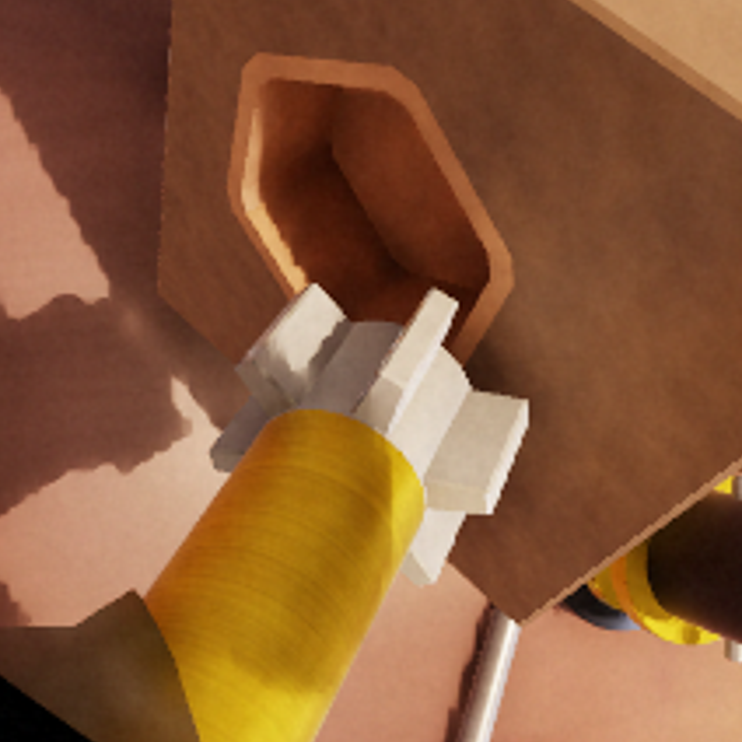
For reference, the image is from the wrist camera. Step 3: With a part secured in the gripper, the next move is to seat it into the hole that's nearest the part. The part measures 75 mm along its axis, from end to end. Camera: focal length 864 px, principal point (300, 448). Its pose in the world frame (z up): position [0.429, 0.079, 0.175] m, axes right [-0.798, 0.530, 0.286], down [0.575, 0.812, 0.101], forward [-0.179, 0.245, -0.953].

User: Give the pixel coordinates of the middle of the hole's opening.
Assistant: (352, 231)
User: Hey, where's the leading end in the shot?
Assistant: (392, 390)
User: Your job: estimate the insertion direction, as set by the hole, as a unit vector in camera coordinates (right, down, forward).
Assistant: [0.68, -0.58, 0.45]
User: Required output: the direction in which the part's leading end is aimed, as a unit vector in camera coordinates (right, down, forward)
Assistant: [0.42, -0.62, 0.66]
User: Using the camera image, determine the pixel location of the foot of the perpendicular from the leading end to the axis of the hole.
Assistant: (310, 260)
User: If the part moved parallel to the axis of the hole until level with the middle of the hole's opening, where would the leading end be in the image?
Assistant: (430, 358)
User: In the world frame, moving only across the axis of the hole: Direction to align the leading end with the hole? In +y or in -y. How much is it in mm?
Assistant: -y, 18.9 mm
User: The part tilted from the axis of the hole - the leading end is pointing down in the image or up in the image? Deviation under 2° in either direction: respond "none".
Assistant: up
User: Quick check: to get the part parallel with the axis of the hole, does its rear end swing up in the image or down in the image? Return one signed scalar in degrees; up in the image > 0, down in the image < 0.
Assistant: 10.4
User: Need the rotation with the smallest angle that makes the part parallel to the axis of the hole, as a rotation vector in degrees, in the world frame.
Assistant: [2, 18, -7]
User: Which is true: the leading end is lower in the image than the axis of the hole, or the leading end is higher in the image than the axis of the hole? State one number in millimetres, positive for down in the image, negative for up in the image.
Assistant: 18.6
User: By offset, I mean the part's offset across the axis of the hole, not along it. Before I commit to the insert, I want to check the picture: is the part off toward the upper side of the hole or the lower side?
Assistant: It's off toward the lower side in the picture.
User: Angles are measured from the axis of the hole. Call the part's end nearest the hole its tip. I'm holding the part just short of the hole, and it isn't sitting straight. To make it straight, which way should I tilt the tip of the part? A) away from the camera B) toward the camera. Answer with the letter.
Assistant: B
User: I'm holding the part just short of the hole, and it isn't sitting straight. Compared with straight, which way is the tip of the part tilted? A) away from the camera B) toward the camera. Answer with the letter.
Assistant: A
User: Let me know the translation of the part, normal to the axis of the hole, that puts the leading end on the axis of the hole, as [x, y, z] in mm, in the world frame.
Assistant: [0.1, -18.9, -0.5]
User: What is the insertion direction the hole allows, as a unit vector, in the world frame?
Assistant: [-0.95, 0.00, -0.30]
